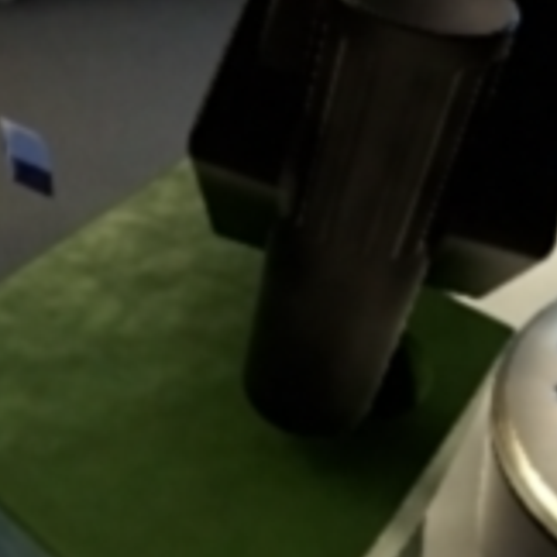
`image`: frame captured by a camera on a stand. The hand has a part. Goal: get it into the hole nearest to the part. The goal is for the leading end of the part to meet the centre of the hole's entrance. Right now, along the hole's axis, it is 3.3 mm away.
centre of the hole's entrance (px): (366, 365)
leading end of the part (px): (307, 383)
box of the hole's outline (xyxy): [300, 316, 432, 420]
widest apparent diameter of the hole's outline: 133 px
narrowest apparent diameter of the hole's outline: 102 px
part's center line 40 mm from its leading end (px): (416, 13)
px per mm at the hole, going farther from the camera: 7.5
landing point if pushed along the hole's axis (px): (304, 401)
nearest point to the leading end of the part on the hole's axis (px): (372, 346)
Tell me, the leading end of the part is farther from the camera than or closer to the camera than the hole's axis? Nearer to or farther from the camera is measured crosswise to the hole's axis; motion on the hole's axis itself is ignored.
closer
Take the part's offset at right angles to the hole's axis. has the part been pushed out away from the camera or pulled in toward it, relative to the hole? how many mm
pulled in toward the camera, 6.3 mm
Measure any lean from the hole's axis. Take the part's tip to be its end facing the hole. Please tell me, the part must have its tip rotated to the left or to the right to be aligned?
To the right.
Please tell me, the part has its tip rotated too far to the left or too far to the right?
Too far to the left.
